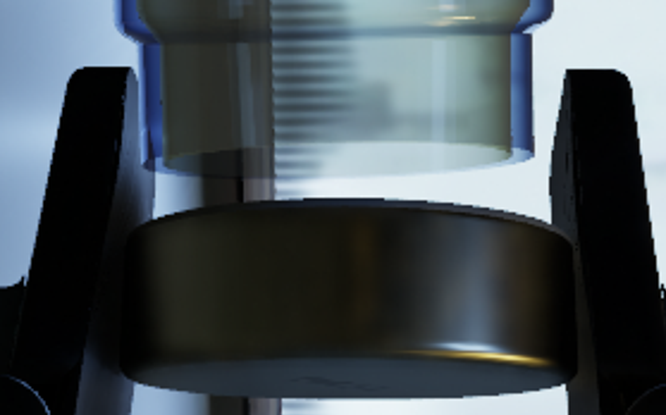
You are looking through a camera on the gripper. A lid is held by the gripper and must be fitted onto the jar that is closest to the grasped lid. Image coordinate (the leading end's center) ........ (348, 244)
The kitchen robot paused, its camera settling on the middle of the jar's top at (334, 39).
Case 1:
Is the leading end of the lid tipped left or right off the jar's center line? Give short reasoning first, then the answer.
Leading end at (348, 244)
10 mm back along its center line: (348, 344)
If it were straight, that would be at (351, 342)
The difference has a component of 3.0 px left
At about 9.98 px/mm, that's 3.0 / 9.98 = 0.3 mm
Its rear end leans asin(0.3 / 10) = 2° that way, so its leading end points right
So: right
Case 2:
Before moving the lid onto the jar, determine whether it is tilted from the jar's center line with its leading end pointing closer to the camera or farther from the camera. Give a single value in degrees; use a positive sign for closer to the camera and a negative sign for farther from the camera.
-19
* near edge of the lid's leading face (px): (350, 196)
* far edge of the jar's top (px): (334, 37)
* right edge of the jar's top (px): (545, 33)
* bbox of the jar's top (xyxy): [126, 33, 548, 45]
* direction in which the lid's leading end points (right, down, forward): [0.01, -0.95, 0.30]
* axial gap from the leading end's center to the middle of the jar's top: 20.8 mm
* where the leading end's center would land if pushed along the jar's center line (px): (343, 38)
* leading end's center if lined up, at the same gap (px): (339, 244)
